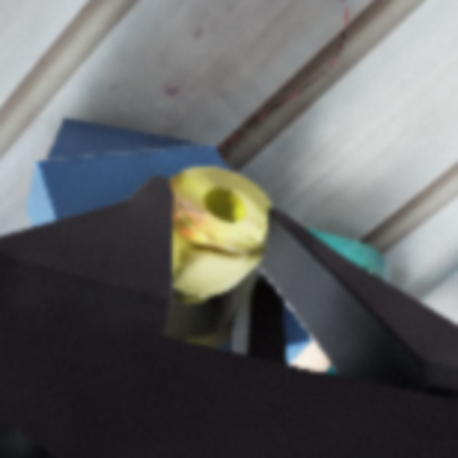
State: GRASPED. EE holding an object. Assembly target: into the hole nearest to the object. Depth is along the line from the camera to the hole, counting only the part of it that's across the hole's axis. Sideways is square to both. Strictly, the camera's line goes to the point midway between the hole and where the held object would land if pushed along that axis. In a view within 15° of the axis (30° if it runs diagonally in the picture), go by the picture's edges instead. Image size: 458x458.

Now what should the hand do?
Tilt the object's back end 4.6° closer to the camera, pivoting on its leading end. Then slide it straight in.
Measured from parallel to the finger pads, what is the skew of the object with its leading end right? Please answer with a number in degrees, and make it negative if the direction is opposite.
-4.6
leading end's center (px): [183, 278]
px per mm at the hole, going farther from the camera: 3.8
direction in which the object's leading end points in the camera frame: [-0.29, 0.66, 0.70]
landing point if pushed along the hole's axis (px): [179, 285]
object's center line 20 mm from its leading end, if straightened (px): [215, 219]
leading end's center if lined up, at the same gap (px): [181, 275]
